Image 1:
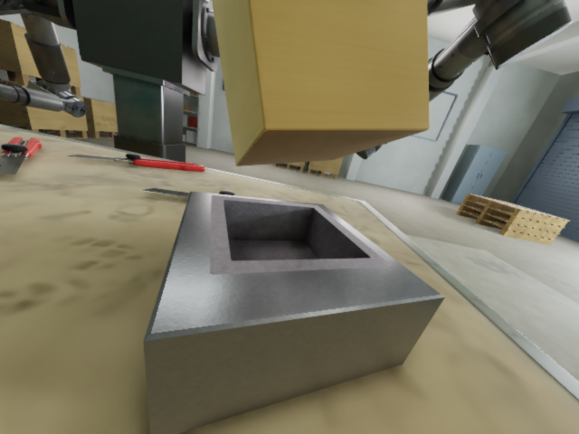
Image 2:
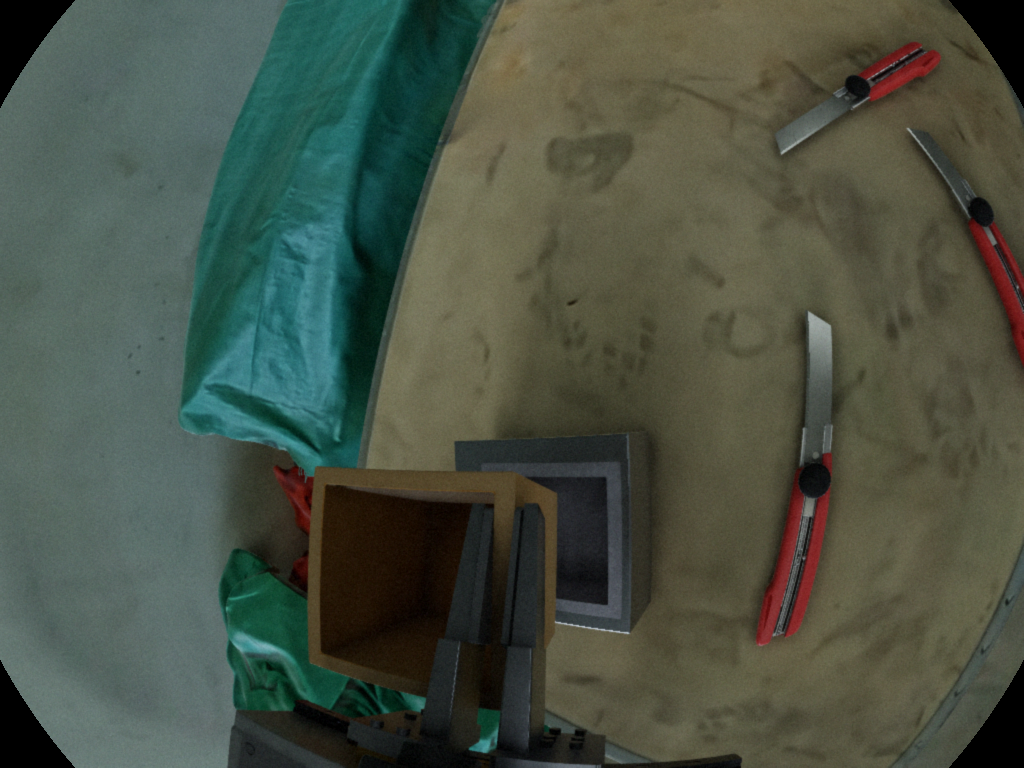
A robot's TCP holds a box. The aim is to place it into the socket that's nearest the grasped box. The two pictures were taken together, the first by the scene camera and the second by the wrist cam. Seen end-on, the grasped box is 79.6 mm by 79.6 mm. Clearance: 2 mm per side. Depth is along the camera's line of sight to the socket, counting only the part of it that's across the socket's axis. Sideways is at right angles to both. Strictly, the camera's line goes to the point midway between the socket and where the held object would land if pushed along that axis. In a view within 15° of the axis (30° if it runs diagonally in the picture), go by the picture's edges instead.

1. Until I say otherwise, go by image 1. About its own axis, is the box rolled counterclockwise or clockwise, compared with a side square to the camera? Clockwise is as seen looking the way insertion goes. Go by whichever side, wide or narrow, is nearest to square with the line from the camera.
counterclockwise
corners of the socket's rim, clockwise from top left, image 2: [492, 475], [606, 476], [608, 605], [497, 587]
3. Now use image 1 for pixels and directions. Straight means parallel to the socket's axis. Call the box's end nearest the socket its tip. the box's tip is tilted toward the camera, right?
yes
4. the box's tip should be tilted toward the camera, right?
no
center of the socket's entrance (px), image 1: [287, 224]
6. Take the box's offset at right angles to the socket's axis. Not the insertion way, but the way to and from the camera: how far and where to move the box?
9.2 mm farther from the camera
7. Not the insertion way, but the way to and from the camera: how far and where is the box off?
9.2 mm too close to the camera
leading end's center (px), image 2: [485, 561]
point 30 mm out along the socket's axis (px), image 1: [296, 184]
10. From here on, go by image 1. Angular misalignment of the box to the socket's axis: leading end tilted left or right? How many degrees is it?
right, 19.5°
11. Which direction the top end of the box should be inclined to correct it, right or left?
It should be inclined to the right.
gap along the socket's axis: 52.6 mm
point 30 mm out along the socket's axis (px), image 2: [523, 551]
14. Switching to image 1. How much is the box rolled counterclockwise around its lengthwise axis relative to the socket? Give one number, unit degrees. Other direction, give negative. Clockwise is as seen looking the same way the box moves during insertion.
+1.4
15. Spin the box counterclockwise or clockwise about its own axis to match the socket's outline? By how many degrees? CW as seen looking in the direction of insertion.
clockwise, 1.4°
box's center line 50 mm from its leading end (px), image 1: [304, 57]
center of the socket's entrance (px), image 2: [547, 539]
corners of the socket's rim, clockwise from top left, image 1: [223, 199], [313, 207], [371, 257], [231, 260]
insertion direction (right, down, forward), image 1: [-0.21, 0.91, 0.36]
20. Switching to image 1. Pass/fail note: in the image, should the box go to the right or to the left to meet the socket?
To the left
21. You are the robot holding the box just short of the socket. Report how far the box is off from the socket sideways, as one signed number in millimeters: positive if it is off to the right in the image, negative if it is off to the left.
+5.9 mm
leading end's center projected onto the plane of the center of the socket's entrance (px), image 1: [294, 232]
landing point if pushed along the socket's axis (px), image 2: [533, 540]
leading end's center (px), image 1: [313, 151]
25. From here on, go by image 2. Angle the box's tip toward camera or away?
toward
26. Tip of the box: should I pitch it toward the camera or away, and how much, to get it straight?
Toward, 22.9°
